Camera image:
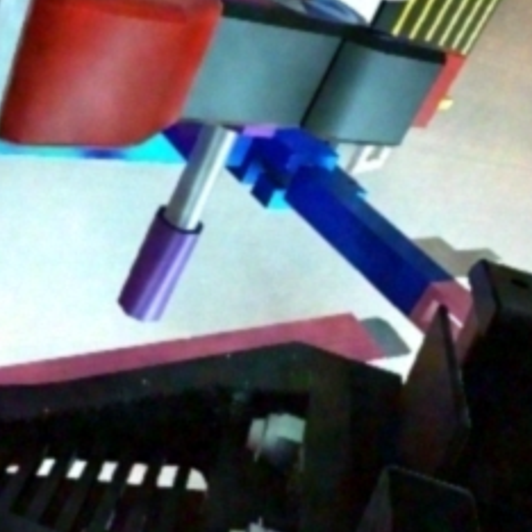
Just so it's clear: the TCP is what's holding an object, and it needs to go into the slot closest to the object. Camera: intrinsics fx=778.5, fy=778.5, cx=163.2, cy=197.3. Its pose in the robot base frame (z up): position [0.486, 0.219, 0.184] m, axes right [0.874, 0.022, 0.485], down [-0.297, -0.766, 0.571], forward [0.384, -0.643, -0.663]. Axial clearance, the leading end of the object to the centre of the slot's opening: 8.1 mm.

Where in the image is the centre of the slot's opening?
(452, 333)

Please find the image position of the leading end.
(397, 340)

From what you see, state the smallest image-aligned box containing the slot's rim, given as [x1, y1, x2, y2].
[422, 300, 486, 367]

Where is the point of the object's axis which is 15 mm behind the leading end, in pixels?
(354, 348)

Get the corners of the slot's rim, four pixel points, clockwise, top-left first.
(435, 300), (486, 346), (470, 367), (422, 320)

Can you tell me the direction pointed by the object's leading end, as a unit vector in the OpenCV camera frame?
[0.83, -0.02, 0.56]

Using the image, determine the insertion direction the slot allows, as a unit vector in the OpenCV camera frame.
[0.80, 0.02, 0.60]

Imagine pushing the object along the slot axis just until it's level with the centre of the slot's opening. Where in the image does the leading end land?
(417, 337)

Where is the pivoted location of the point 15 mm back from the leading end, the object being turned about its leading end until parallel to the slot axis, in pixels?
(357, 346)

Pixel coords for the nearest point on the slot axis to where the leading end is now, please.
(432, 336)

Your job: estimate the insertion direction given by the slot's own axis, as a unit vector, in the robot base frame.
[0.92, -0.38, 0.00]

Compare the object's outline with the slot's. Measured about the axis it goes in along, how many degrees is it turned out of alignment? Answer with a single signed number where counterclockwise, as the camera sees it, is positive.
-5.9 degrees

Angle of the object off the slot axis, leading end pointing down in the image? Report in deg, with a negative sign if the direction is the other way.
-1.5

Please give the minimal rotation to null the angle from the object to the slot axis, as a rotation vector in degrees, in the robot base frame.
[0, 1, -3]

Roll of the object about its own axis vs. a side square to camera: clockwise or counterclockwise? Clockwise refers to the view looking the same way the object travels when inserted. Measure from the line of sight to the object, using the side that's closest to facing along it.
counterclockwise

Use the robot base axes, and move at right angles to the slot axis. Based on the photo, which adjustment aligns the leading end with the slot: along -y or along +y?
+y

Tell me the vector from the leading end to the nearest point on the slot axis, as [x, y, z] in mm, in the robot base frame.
[3.0, 7.2, 6.7]

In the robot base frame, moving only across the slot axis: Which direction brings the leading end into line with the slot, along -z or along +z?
+z

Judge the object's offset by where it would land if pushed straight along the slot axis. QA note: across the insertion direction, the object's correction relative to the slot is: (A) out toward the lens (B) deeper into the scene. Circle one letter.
A

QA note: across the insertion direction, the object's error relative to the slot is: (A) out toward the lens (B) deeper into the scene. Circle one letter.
B

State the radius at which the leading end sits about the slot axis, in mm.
10 mm
